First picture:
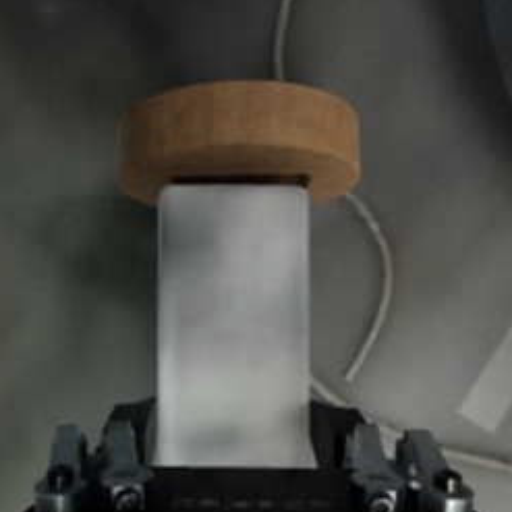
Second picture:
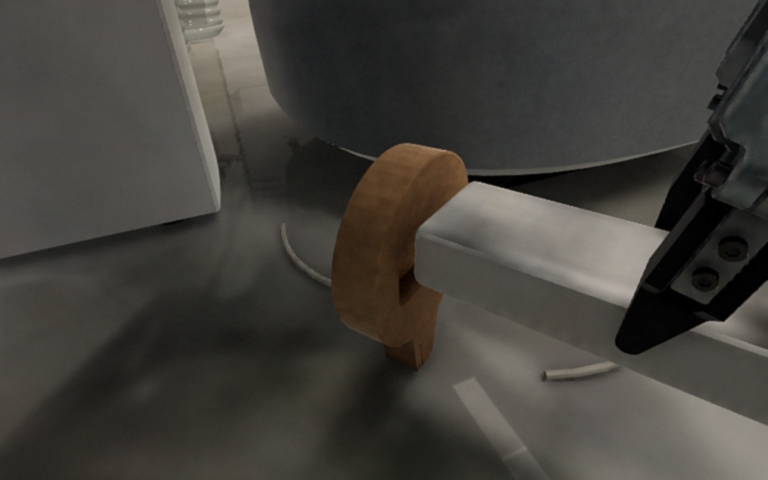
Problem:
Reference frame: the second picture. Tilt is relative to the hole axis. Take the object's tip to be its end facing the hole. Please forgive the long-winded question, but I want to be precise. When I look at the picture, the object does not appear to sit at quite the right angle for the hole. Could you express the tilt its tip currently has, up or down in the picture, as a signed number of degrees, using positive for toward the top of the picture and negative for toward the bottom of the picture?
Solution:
+2°

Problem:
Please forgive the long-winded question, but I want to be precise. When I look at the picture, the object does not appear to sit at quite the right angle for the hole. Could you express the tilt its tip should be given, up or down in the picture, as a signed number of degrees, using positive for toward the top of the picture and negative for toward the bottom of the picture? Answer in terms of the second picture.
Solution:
-2°

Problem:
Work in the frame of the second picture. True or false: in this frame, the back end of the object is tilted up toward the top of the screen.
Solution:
False

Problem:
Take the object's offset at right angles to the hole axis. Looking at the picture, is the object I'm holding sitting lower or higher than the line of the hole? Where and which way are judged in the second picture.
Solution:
higher

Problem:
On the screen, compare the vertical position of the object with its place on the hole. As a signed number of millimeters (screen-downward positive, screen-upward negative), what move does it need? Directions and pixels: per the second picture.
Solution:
+13 mm

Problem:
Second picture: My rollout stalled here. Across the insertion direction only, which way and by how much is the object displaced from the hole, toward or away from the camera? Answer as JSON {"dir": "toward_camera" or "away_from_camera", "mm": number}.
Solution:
{"dir": "toward_camera", "mm": 13}
